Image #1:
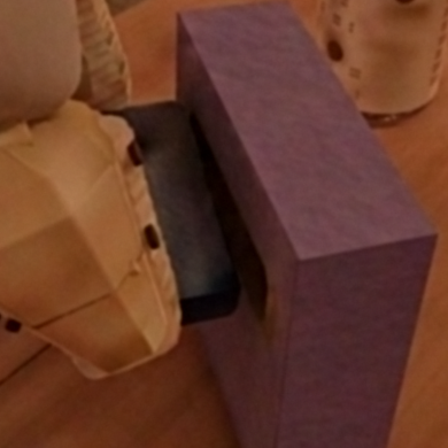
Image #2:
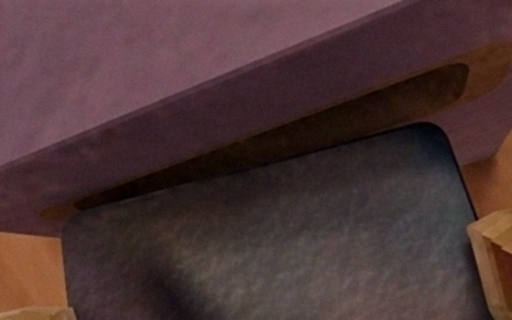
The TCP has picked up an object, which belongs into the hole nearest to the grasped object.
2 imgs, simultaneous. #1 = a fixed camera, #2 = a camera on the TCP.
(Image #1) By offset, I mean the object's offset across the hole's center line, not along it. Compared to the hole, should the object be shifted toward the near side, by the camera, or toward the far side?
Toward the near side, 2.1 mm.
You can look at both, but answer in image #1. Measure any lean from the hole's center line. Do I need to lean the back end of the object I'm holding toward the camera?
Yes.
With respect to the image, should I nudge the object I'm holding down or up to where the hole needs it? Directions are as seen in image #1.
down
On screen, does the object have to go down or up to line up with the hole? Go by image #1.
Down
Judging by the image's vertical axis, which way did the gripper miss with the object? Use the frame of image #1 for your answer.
Up
